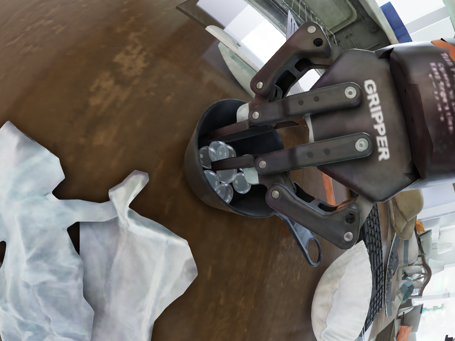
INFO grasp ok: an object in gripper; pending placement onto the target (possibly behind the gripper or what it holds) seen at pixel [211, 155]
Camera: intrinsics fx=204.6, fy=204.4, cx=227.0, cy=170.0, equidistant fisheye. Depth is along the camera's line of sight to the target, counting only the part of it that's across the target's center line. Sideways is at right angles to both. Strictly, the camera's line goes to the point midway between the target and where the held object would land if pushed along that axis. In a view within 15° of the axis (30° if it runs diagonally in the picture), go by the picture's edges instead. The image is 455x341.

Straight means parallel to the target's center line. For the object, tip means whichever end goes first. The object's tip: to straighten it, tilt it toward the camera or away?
Away, by 8°.
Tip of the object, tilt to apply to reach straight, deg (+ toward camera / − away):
-8°
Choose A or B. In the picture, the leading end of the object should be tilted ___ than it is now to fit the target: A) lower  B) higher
A
